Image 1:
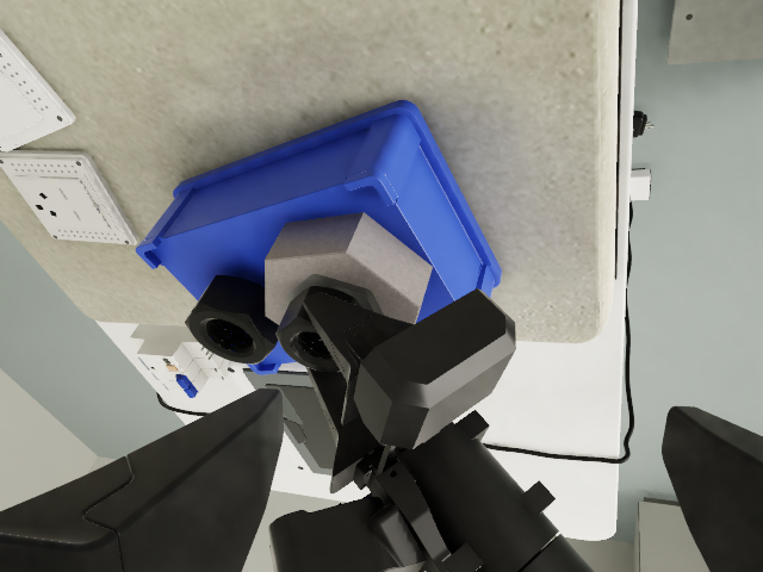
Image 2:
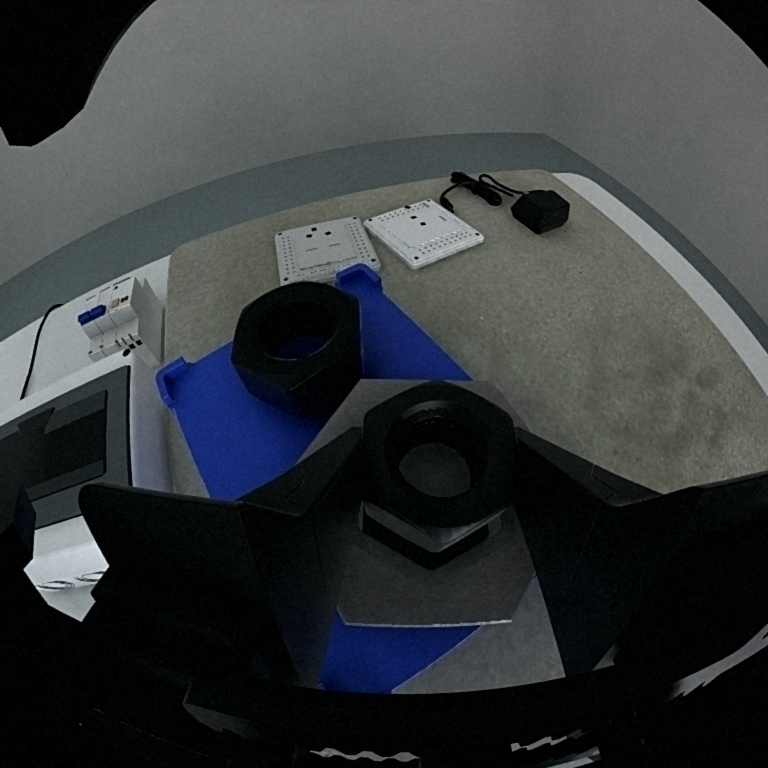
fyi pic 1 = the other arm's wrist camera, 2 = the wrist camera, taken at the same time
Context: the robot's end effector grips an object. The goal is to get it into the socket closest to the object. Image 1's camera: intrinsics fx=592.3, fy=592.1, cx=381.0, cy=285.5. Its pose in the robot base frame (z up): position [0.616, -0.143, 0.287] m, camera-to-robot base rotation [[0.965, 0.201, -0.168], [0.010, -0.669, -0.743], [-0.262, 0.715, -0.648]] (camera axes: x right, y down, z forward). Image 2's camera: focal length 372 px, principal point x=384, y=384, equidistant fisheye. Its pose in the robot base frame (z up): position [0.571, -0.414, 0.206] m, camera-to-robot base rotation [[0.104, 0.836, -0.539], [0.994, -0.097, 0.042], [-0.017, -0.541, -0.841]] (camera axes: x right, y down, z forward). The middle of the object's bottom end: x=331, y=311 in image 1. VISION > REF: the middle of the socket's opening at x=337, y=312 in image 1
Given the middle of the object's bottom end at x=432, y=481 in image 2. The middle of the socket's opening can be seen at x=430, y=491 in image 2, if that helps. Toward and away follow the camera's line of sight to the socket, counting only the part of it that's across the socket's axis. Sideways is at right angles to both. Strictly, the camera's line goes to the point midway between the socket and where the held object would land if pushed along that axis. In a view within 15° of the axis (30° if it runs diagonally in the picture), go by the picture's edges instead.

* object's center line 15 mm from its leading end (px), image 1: x=323, y=332
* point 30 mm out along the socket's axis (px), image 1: x=319, y=355
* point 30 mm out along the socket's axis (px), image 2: x=442, y=457
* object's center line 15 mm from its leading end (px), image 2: x=437, y=465
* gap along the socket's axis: 0.8 mm
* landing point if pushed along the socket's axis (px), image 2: x=432, y=481
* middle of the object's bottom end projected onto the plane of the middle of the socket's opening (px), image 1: x=331, y=310
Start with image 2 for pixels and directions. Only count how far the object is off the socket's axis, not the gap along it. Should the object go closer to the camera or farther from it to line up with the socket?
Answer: Closer
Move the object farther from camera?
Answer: No
